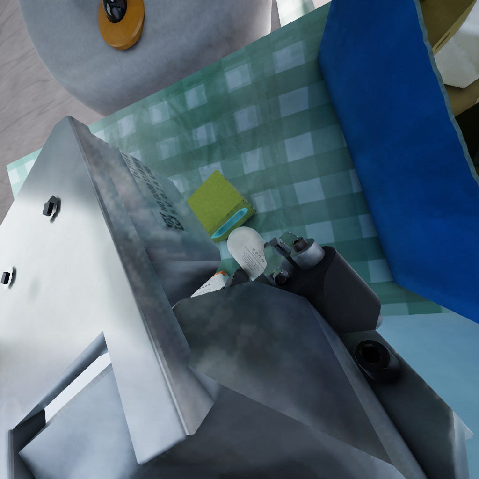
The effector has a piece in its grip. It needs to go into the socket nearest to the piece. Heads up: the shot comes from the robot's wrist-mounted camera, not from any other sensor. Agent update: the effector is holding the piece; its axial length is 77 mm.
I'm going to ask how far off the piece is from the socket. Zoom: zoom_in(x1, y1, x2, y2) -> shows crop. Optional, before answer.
zoom_in(160, 190, 260, 290)
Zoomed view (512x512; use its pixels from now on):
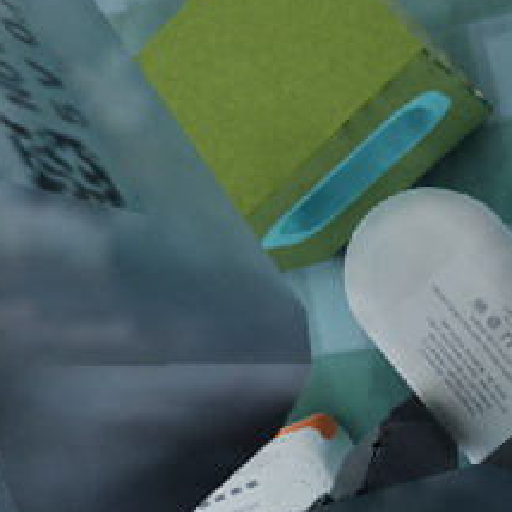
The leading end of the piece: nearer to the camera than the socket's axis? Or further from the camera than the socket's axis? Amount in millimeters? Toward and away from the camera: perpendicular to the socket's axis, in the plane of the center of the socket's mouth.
Hard to tell from this view: somewhere between 9.0 mm nearer and 2.0 mm further. I'd look again from closer, or from another side.
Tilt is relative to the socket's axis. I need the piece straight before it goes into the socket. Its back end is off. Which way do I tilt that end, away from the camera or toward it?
Away from the camera.
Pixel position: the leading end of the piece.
(380, 210)
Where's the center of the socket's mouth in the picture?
(359, 173)
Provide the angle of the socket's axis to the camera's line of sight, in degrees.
78
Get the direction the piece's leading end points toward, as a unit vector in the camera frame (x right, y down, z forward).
[-0.63, -0.76, 0.17]
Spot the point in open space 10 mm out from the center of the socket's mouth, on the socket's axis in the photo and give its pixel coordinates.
(387, 206)
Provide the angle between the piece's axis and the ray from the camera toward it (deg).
77
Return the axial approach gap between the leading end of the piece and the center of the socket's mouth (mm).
10.0
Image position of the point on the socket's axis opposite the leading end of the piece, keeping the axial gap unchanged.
(387, 206)
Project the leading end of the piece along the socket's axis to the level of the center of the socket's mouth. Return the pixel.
(352, 176)
